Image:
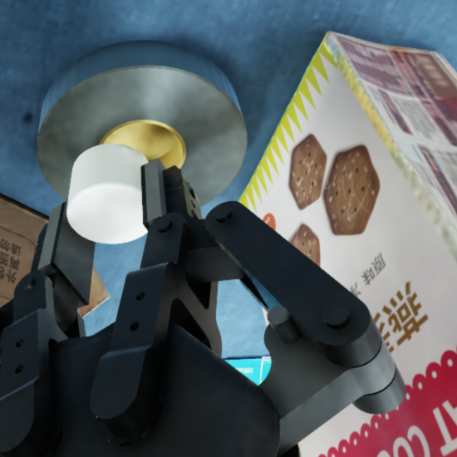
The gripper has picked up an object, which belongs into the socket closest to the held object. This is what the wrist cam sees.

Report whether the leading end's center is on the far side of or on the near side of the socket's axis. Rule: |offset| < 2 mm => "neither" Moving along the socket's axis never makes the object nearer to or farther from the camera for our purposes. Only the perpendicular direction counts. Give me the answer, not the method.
near side
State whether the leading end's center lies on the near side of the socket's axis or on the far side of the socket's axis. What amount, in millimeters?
near side, 4.4 mm
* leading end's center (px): (111,171)
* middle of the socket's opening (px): (141,154)
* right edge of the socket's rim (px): (182,152)
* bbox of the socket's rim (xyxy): [100, 123, 182, 183]
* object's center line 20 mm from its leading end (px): (112,209)
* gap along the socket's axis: 13.9 mm
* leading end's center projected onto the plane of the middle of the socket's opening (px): (110,148)
